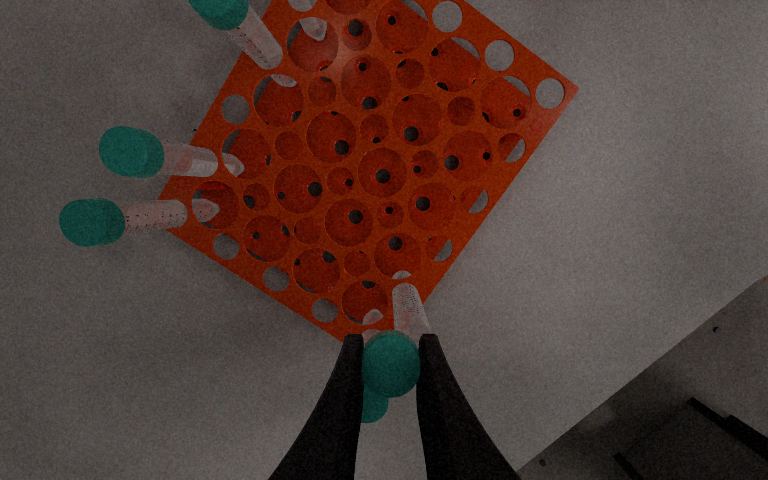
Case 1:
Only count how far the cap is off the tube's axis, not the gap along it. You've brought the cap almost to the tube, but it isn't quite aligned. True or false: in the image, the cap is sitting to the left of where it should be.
True

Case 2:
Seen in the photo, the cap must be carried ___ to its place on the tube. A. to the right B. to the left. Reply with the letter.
A

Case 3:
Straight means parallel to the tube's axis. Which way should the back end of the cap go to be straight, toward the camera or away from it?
Away from the camera, by 17°.

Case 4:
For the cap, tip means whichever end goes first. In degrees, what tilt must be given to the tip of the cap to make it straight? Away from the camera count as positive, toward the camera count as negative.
-17°

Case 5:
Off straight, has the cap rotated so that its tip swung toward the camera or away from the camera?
Away from the camera

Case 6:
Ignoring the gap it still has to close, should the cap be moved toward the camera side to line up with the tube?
No

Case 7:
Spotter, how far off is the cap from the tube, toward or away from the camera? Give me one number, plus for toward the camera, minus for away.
+6 mm

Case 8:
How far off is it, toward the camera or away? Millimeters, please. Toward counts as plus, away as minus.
+6 mm
